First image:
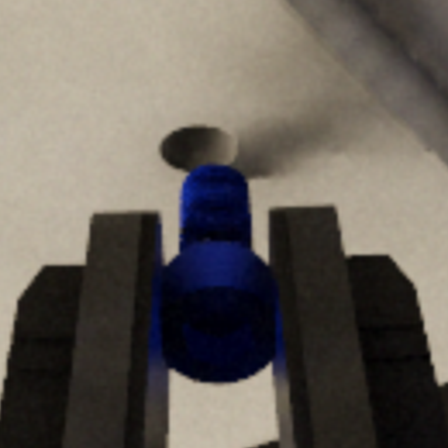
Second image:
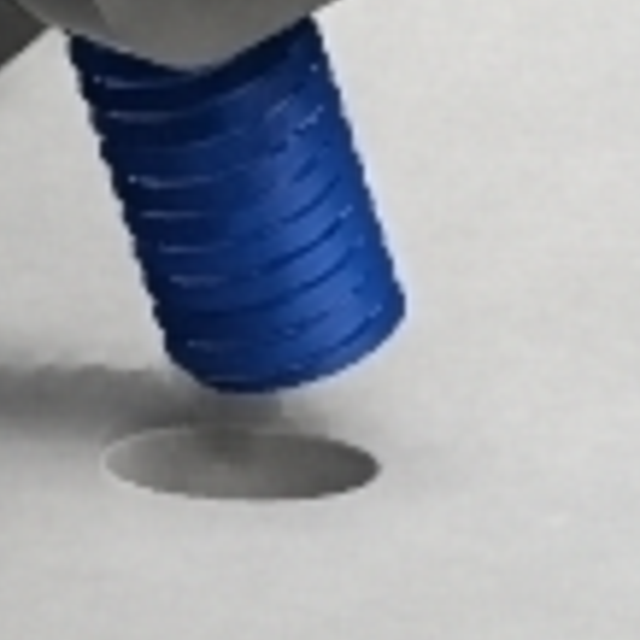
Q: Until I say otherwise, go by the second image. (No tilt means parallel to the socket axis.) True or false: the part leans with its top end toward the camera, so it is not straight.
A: True

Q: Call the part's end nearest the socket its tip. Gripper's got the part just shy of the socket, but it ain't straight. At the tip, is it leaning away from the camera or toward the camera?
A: Away

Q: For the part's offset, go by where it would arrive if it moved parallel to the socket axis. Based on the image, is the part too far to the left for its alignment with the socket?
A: No

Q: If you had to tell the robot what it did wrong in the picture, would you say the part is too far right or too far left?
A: I'd say it's too far right.

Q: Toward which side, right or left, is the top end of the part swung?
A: left

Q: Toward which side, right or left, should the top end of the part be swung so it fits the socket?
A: right

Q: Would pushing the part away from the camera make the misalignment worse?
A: Yes

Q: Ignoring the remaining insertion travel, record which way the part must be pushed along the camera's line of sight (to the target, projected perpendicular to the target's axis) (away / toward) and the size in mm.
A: Toward, 4 mm

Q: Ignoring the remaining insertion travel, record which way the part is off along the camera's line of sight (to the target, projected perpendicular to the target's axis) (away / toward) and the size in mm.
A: Away, 4 mm
